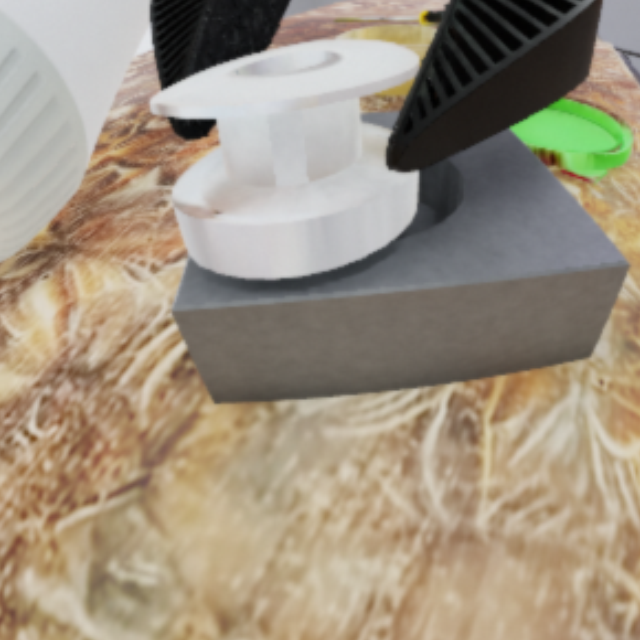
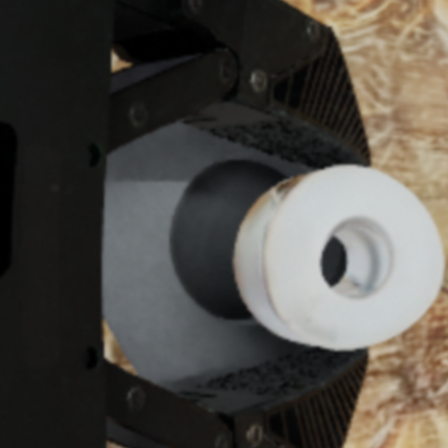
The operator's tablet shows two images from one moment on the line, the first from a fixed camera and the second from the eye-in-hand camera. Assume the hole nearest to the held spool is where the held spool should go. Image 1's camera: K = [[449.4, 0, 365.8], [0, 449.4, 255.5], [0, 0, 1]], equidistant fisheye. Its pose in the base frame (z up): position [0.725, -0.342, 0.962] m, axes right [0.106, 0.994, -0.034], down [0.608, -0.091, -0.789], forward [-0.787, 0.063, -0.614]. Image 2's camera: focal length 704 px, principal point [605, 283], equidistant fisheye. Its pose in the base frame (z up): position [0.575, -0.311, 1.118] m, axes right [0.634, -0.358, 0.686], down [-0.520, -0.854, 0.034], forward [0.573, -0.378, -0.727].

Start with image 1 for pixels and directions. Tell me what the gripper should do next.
Move the held spool 15 mm to the right and 13 mm further from the camera. Then slide it straight in.
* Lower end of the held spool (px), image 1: [295, 200]
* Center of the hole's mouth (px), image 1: [357, 182]
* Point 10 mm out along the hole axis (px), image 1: [355, 146]
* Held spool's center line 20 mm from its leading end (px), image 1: [285, 114]
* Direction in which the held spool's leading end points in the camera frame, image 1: [0.03, 0.79, 0.61]
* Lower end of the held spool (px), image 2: [319, 261]
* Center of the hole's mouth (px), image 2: [258, 241]
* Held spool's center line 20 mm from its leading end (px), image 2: [343, 262]
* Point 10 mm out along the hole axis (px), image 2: [267, 240]
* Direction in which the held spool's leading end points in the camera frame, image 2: [-0.68, -0.03, 0.73]
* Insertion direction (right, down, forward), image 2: [-0.69, -0.03, 0.73]
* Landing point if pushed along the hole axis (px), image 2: [315, 261]
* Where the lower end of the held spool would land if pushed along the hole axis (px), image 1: [297, 215]
